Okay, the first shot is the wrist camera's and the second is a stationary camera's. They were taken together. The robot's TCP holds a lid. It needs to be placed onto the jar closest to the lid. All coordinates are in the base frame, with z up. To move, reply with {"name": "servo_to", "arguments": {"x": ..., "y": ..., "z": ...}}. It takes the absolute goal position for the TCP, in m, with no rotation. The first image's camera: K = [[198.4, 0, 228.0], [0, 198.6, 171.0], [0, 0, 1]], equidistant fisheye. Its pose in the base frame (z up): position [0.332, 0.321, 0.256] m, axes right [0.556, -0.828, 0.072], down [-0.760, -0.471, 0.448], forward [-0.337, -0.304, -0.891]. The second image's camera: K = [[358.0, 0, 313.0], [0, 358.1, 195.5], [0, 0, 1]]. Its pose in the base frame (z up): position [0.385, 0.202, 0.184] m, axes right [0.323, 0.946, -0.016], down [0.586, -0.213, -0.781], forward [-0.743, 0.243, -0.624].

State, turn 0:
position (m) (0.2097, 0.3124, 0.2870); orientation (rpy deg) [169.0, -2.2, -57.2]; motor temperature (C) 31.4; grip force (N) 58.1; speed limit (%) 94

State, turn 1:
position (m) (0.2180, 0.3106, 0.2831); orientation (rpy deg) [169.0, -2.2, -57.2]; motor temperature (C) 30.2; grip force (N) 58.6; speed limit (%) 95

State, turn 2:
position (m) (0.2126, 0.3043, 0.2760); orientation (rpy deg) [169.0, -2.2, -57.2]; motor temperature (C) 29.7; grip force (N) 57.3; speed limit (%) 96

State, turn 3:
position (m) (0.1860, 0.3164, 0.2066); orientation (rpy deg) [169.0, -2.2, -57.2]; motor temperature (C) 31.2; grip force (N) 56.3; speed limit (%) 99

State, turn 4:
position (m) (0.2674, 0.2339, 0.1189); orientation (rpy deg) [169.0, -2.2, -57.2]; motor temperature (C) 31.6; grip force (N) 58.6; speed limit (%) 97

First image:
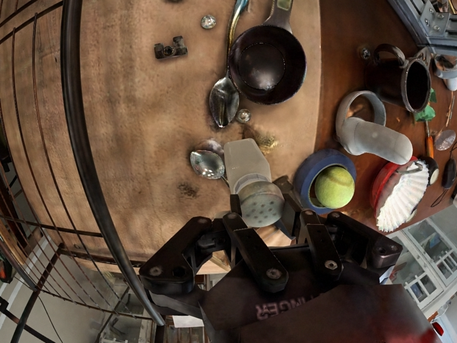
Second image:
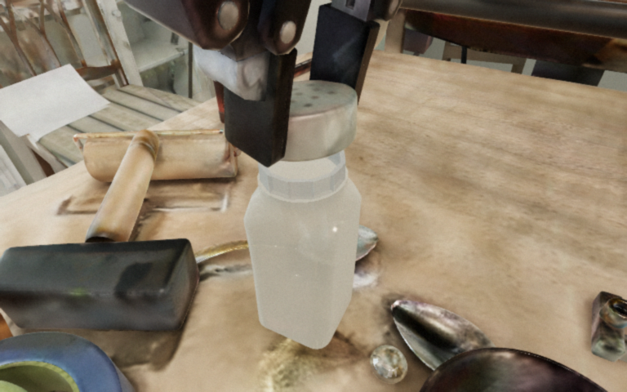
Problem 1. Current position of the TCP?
(0.2674, 0.2339, 0.1189)
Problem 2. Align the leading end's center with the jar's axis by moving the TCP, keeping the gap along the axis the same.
{"name": "servo_to", "arguments": {"x": 0.2647, "y": 0.2336, "z": 0.1189}}
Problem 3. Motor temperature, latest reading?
31.6 C
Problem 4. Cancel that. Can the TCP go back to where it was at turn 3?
{"name": "servo_to", "arguments": {"x": 0.1860, "y": 0.3164, "z": 0.2066}}
